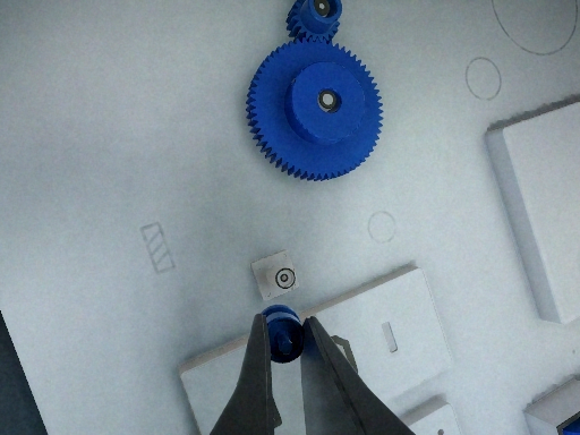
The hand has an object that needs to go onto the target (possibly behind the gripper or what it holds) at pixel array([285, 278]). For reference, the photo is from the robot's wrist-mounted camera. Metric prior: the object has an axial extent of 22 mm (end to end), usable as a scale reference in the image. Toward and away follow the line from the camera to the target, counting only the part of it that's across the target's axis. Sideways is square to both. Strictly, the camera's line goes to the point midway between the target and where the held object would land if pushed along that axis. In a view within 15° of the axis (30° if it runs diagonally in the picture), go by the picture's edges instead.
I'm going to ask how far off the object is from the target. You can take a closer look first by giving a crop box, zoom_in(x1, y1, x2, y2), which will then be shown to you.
zoom_in(170, 230, 330, 390)
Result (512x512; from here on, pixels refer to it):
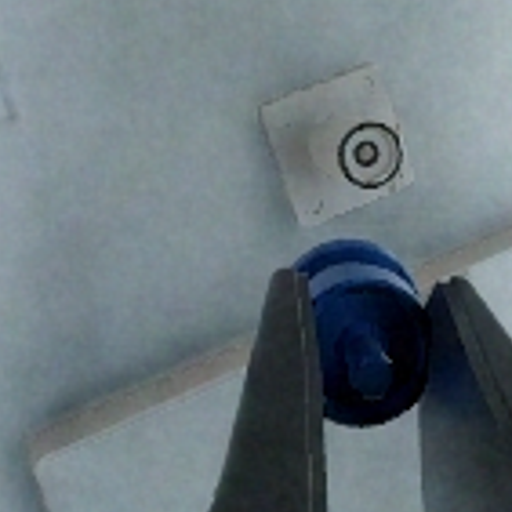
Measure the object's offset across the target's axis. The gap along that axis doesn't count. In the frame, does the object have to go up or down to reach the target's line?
It has to go up in the frame.
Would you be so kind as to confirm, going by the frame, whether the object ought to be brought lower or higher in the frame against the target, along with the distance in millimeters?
Higher, 16.5 mm
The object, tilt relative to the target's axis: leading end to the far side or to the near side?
far side
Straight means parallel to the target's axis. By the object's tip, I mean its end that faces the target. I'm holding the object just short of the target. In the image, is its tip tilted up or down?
Up
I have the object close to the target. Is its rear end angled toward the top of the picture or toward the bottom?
Bottom
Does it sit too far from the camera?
No.
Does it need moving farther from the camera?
Yes.
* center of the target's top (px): [371, 155]
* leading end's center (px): [346, 310]
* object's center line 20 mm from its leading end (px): [370, 371]
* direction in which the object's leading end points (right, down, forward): [-0.13, 0.00, 0.99]
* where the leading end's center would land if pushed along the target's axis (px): [279, 261]
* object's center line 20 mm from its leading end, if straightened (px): [409, 356]
